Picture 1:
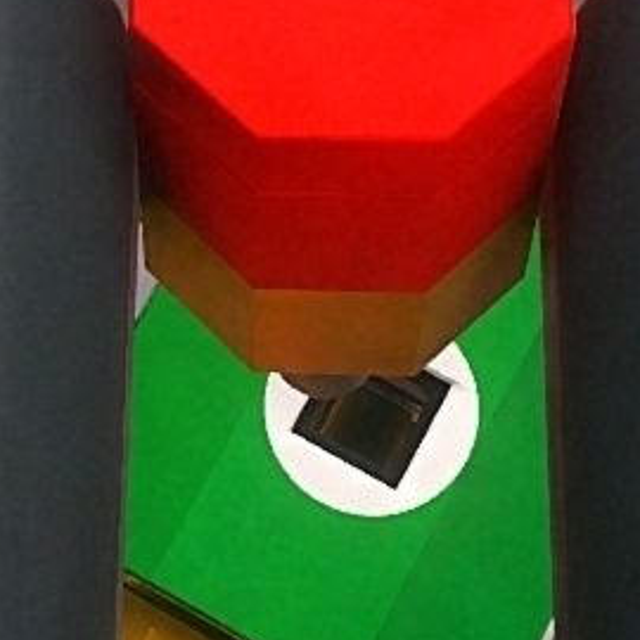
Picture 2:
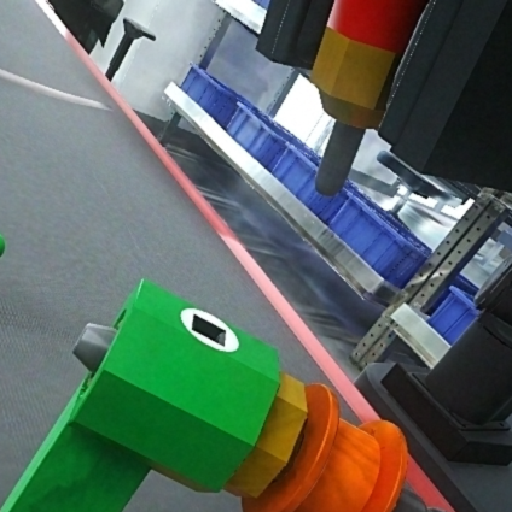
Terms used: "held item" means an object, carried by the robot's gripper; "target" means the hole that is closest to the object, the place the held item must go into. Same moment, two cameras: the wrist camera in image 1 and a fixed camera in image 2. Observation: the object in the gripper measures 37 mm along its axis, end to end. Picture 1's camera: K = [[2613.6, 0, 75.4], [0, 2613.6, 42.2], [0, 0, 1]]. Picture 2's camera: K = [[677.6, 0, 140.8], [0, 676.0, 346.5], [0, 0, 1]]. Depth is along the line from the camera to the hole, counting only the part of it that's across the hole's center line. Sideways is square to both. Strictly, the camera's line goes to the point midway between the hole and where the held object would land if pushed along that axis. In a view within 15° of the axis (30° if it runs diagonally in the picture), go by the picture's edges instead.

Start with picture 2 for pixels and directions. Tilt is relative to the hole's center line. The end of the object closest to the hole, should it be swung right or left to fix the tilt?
It should be swung left.
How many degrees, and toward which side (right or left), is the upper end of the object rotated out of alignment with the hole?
13° to the left
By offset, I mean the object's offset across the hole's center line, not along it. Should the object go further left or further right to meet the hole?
left
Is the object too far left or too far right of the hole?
right
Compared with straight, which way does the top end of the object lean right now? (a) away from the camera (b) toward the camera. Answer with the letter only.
b
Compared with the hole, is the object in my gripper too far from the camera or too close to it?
It's too close to the camera.
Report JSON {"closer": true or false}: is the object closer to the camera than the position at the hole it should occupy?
{"closer": true}
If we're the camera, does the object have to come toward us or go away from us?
away from us
